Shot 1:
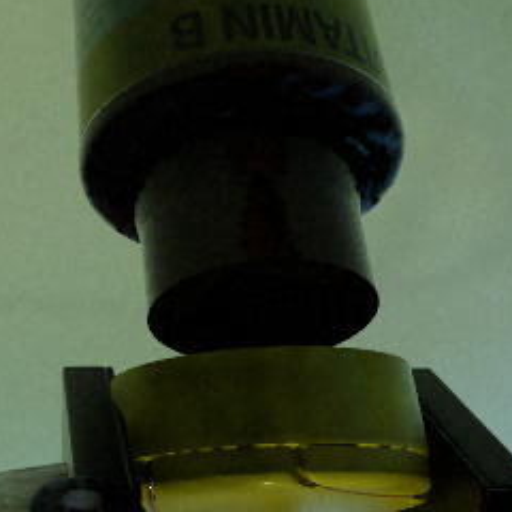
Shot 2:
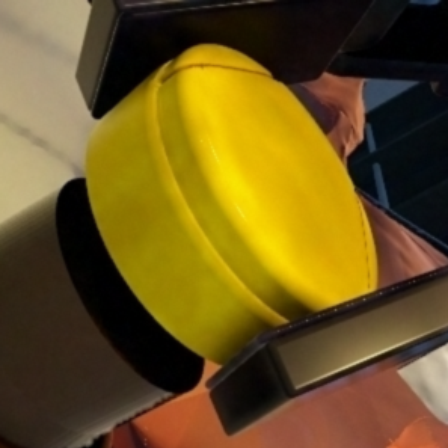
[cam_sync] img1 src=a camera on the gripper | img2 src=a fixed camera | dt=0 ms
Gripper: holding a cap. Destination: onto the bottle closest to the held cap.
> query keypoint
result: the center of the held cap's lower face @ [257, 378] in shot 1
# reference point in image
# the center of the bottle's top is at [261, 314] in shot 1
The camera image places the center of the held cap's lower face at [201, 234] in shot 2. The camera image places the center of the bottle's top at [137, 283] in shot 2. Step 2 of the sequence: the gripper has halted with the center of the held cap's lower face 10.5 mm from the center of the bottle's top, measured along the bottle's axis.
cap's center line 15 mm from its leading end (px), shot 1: [270, 496]
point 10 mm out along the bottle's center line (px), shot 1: [271, 381]
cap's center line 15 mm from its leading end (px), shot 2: [288, 179]
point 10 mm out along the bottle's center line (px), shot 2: [199, 249]
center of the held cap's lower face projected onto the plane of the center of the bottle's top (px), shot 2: [138, 269]
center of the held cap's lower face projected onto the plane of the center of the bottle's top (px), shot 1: [247, 308]

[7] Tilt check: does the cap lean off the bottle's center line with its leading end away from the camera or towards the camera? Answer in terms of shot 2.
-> away

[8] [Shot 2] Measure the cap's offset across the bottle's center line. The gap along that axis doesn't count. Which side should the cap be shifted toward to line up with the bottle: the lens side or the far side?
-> the lens side

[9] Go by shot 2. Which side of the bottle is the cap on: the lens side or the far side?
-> the far side

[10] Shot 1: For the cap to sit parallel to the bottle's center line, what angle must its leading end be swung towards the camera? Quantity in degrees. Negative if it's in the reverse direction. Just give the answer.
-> -13

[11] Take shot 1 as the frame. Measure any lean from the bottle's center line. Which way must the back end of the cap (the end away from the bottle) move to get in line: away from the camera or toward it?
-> Toward it

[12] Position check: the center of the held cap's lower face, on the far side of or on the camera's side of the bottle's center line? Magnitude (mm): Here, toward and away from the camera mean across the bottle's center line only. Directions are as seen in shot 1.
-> camera's side, 2.5 mm

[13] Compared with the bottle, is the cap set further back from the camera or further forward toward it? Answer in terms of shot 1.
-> Further forward

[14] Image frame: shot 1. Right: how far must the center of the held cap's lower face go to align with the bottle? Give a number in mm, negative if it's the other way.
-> +1.8
